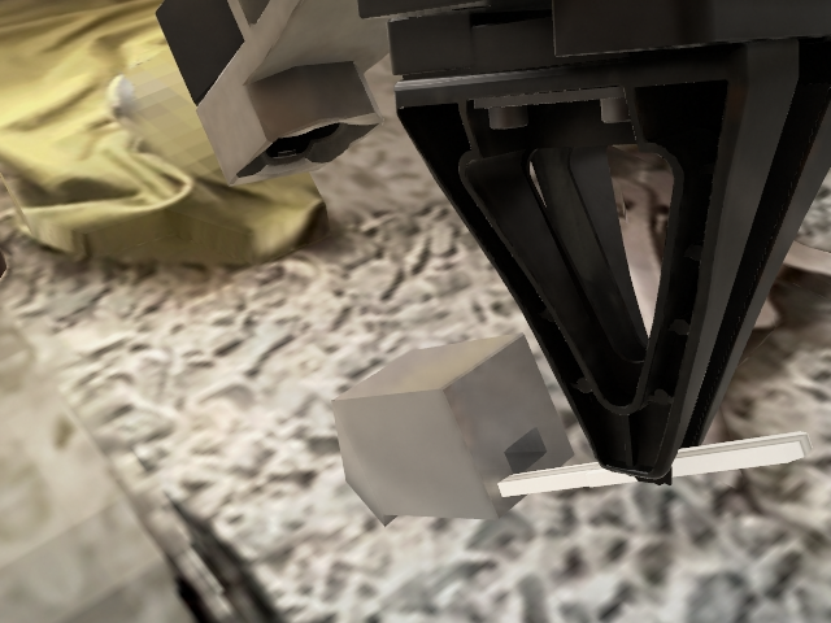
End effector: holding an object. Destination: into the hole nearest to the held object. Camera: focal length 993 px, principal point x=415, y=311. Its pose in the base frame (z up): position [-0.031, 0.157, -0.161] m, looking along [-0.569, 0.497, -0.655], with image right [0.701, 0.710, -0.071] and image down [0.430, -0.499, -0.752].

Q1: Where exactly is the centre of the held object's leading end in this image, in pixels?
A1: x=505, y=485
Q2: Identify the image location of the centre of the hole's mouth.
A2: x=525, y=451
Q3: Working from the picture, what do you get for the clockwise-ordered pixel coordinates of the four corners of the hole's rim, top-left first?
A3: x=503, y=451, x=536, y=425, x=547, y=452, x=515, y=478
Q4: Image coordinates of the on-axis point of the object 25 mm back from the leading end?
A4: x=602, y=472
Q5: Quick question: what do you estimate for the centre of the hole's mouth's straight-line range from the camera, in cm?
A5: 21.9 cm
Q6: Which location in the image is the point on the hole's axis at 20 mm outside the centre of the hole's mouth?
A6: x=595, y=449
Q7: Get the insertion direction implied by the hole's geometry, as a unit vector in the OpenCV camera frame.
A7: [-0.62, 0.13, 0.78]
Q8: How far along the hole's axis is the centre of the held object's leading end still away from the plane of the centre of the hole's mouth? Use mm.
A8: 1.9 mm
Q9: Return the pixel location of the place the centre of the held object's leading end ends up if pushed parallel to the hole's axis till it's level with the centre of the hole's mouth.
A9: x=499, y=485
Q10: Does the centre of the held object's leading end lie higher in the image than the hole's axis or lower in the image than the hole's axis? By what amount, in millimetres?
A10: 7.1 mm lower
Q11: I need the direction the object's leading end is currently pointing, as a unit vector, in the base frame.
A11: [-0.78, -0.24, -0.58]
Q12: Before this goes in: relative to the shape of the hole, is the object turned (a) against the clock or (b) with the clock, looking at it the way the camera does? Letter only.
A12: b
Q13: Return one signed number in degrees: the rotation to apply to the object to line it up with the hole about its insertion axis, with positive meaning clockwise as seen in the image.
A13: -8
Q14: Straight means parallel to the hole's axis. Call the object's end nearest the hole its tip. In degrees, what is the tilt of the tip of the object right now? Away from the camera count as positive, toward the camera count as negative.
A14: -5°
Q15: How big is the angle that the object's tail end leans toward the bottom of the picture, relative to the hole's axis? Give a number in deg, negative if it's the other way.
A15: -6
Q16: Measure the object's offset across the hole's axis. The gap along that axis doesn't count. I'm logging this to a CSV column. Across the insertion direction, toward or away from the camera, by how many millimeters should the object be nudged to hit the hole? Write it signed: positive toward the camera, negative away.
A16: -8.0
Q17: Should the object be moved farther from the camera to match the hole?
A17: Yes
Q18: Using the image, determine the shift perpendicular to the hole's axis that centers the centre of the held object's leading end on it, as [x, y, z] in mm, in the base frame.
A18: [-1.8, 10.5, 0.4]
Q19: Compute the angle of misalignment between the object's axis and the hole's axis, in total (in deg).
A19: 8
